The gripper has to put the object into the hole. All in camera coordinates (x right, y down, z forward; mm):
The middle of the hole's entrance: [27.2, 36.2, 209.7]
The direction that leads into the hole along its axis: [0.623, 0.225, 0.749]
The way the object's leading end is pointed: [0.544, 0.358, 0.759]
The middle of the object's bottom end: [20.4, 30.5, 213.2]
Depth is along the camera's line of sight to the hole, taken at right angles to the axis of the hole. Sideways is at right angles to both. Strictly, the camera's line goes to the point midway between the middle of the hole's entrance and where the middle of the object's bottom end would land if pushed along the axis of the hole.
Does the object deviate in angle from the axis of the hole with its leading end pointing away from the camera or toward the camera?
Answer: Away
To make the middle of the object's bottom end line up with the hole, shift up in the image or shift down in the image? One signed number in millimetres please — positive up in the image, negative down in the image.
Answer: -4.7
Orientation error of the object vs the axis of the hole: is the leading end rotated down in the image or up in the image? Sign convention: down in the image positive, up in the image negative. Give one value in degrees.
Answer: 8.2
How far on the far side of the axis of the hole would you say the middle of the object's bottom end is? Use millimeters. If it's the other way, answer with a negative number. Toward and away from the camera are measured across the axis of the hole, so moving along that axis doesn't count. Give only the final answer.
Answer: 7.9
